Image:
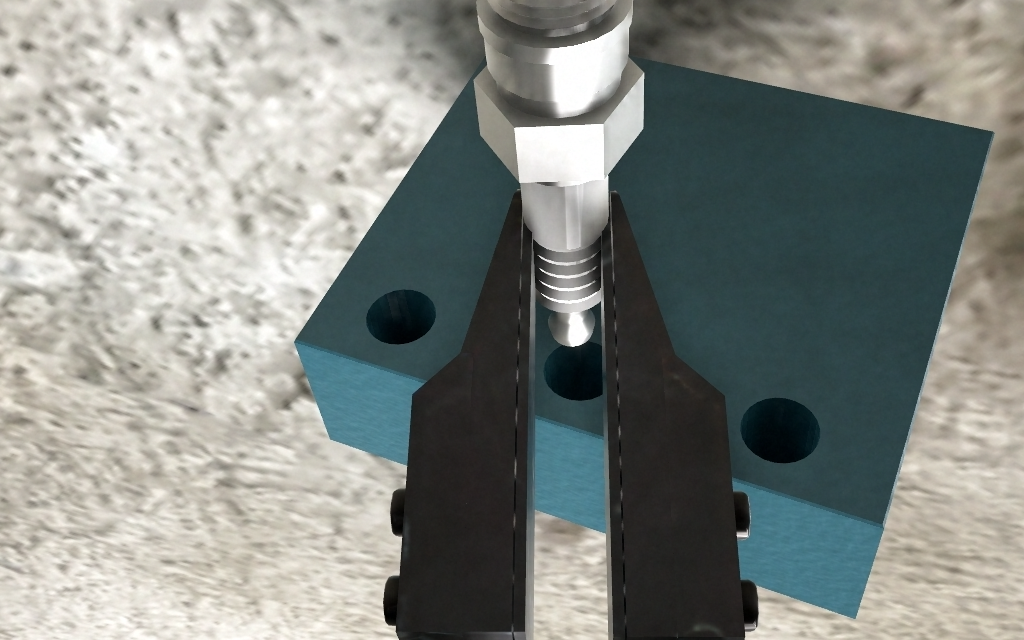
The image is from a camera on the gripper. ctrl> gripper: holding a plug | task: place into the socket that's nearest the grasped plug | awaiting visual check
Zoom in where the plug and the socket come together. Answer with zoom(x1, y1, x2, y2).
zoom(320, 80, 730, 490)
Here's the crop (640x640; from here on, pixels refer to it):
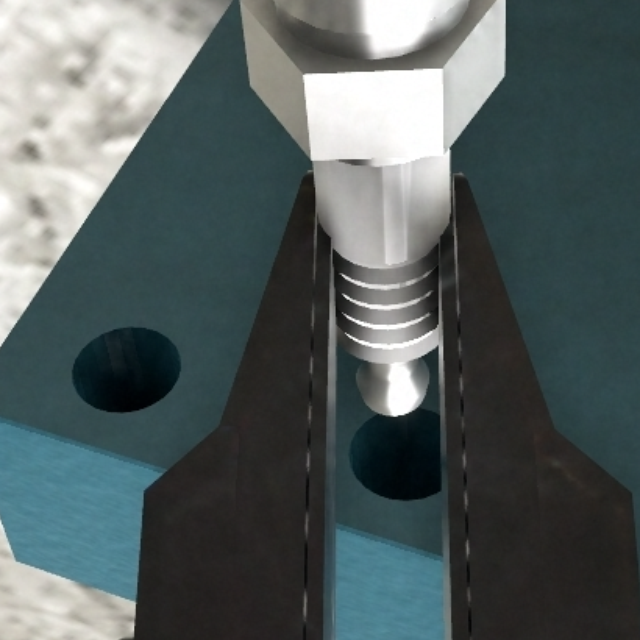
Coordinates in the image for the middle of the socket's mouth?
(406, 452)
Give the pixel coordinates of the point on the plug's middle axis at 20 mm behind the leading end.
(385, 232)
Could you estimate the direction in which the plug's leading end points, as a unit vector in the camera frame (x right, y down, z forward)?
[0.07, 0.63, 0.77]
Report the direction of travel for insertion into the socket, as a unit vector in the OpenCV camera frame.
[0.09, 0.62, 0.78]
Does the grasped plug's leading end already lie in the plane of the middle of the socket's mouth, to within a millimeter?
No
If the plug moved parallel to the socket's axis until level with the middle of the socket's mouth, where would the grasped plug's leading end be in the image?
(401, 494)
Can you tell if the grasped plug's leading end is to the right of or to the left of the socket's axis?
Left
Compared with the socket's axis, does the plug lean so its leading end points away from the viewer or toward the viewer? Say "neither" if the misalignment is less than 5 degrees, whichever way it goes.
neither
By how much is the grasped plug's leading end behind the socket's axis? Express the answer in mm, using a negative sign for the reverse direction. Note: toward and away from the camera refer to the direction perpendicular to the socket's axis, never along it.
-4.7
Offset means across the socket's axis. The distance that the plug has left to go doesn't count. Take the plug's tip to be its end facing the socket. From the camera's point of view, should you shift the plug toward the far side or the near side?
The far side
